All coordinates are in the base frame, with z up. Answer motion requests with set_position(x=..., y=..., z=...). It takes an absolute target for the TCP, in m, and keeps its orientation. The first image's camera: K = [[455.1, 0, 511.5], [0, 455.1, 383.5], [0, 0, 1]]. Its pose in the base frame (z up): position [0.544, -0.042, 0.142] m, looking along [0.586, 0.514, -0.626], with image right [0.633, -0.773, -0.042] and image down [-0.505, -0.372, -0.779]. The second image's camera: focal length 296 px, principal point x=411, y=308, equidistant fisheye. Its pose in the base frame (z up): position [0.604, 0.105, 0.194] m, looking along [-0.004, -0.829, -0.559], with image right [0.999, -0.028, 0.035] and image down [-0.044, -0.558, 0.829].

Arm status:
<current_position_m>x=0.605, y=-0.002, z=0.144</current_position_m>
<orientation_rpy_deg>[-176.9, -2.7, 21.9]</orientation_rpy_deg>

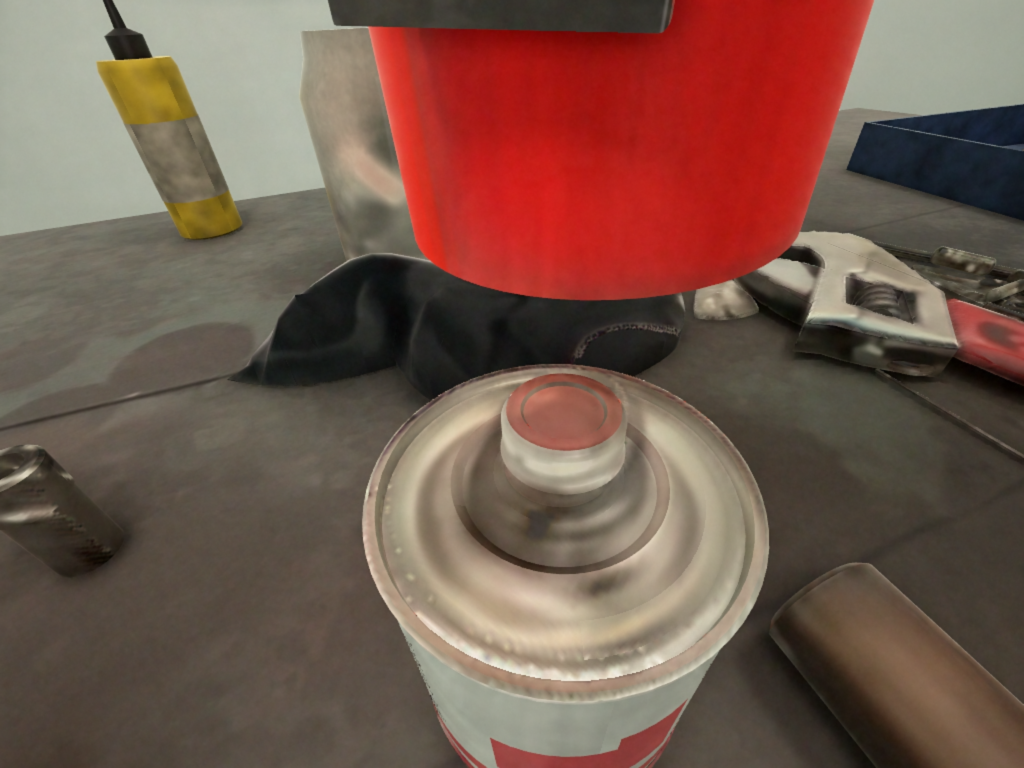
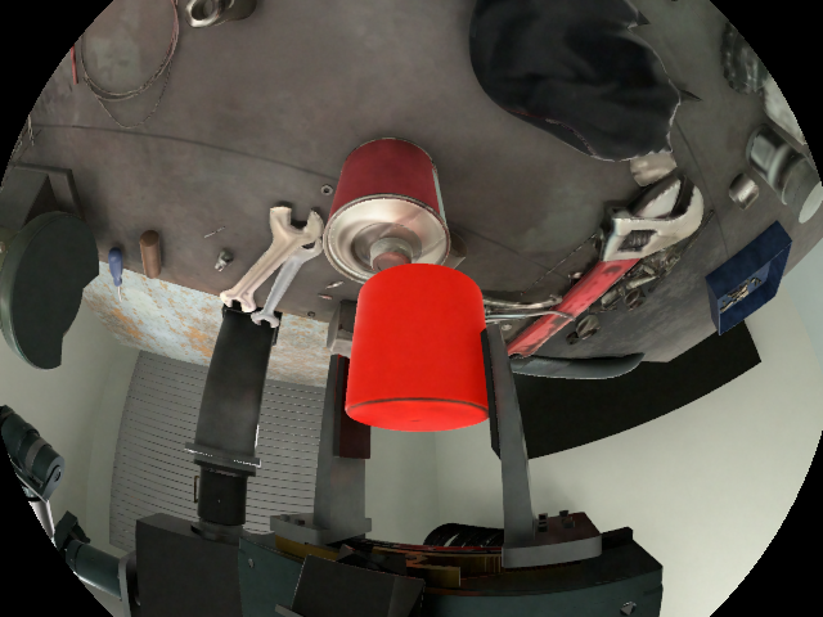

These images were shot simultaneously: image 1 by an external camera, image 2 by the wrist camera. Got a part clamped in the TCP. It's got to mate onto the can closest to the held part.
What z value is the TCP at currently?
0.144 m
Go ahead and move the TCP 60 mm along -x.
set_position(x=0.545, y=-0.002, z=0.144)
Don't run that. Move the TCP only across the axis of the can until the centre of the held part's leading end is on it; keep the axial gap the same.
set_position(x=0.591, y=-0.006, z=0.144)
